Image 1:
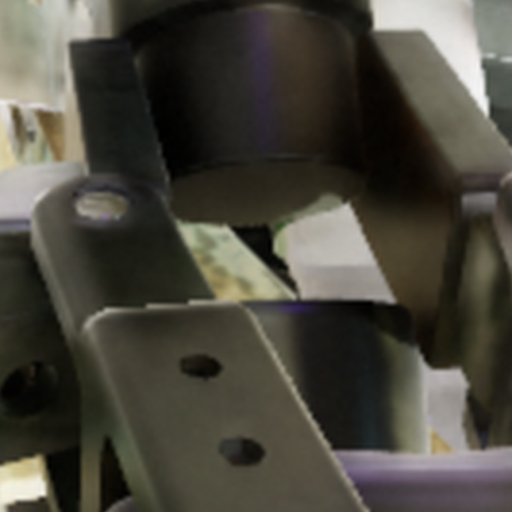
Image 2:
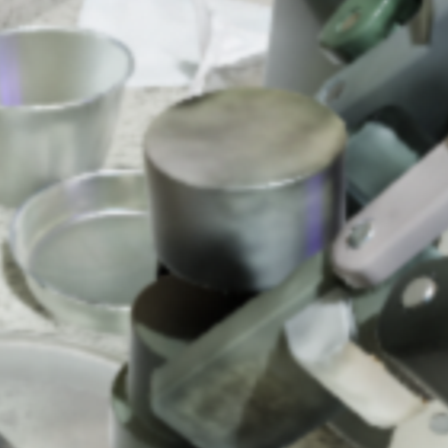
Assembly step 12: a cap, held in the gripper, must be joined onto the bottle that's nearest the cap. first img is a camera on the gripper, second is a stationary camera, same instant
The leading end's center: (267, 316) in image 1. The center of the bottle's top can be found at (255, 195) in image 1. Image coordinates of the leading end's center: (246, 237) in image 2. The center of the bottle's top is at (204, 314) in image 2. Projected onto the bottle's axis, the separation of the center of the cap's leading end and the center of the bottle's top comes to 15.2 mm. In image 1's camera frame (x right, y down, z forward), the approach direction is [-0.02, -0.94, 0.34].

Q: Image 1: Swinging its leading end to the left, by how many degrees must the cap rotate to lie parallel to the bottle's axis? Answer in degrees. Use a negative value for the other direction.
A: 2
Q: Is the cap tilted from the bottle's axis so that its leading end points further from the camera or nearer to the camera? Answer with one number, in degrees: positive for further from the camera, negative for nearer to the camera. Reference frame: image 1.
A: -6
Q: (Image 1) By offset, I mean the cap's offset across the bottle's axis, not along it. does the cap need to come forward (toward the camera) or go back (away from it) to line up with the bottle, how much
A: back, 5.7 mm
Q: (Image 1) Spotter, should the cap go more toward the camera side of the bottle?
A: No
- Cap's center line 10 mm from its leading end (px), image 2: (244, 184)
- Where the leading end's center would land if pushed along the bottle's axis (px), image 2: (239, 312)
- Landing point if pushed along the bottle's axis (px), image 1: (254, 179)
